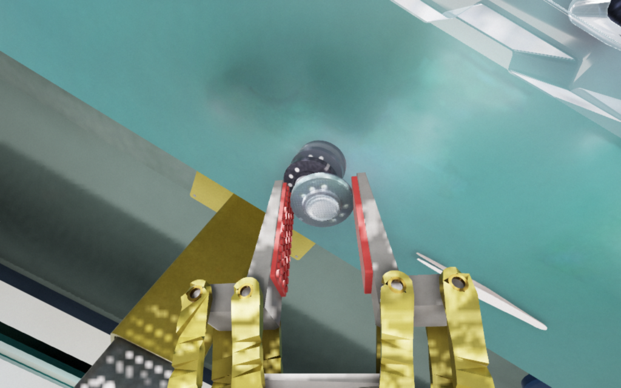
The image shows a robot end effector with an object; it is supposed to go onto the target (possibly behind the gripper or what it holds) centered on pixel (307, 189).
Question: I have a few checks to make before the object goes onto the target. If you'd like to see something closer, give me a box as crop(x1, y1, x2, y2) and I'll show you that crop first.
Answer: crop(280, 150, 400, 270)
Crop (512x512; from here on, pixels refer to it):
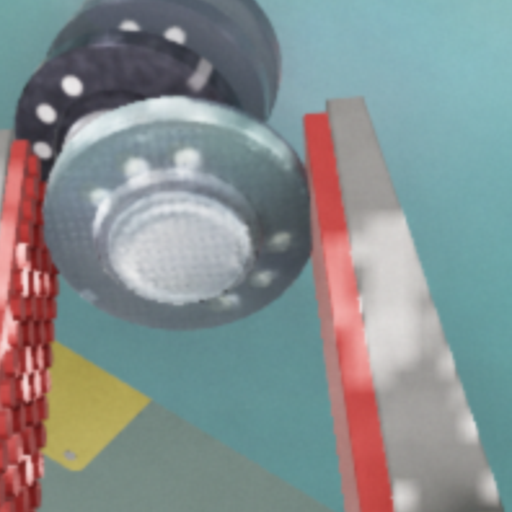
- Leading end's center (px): (178, 209)
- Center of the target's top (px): (118, 168)
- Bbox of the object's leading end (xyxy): [46, 95, 313, 307]
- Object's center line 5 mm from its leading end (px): (177, 232)
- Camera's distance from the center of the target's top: 15.4 cm
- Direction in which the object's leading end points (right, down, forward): [0.06, -0.59, 0.80]
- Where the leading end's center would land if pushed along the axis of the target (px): (194, 167)
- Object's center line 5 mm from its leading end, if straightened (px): (170, 231)

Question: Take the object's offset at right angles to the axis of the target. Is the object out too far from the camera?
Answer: No

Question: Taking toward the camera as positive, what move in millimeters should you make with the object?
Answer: -5.7 mm
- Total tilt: 11°
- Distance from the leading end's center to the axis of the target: 11.6 mm
